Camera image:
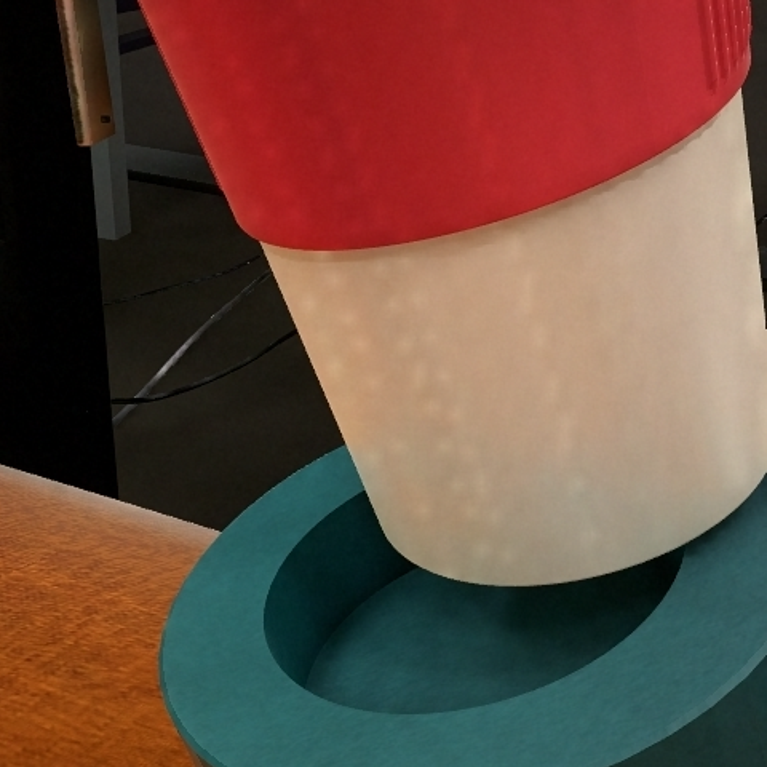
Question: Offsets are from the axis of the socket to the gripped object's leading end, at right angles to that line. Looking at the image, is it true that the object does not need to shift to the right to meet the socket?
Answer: Yes

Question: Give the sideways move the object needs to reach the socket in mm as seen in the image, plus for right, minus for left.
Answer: -21 mm

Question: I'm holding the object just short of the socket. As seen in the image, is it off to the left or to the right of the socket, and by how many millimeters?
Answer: To the right, 21 mm

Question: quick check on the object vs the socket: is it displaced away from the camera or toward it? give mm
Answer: away from the camera, 16 mm

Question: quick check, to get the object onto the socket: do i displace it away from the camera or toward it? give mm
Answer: toward the camera, 16 mm

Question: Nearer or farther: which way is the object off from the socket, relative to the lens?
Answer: Farther
